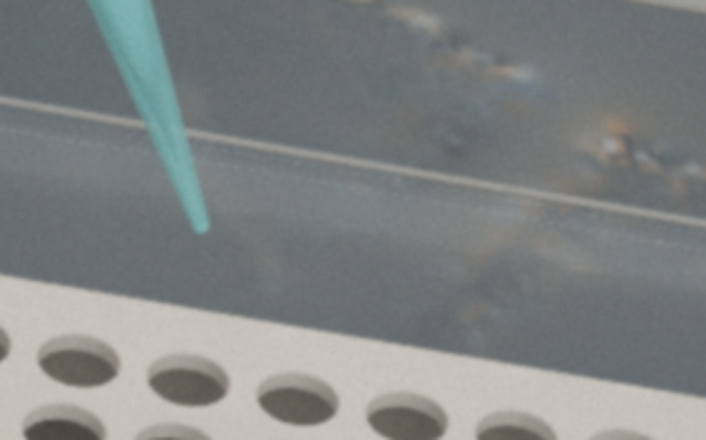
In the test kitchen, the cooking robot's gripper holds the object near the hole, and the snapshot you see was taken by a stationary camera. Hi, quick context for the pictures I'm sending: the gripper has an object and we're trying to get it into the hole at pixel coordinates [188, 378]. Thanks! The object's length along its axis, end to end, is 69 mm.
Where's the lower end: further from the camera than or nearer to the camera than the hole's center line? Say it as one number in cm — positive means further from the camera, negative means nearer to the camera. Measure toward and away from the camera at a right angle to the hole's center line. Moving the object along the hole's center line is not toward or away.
0.60

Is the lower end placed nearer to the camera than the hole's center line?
No
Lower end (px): [202, 228]
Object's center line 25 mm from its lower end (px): [123, 14]
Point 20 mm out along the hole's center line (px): [216, 213]
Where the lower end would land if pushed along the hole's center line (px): [183, 338]
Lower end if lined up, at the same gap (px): [207, 268]
